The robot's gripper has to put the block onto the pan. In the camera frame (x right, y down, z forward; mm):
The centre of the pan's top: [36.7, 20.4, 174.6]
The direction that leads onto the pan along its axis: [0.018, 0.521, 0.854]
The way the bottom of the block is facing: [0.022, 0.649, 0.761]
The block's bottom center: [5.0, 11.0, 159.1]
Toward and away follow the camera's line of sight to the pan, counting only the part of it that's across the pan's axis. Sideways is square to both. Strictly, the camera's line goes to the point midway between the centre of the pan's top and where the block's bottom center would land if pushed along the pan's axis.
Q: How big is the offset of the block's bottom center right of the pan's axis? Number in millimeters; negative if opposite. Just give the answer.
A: -30
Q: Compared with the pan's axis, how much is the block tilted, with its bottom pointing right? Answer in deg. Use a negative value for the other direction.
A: 2.4
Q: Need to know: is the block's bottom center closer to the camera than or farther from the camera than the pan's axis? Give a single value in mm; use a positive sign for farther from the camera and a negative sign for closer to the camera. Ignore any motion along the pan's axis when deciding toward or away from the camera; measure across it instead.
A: -8
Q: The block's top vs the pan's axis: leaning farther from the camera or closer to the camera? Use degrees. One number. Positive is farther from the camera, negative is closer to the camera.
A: 8.8
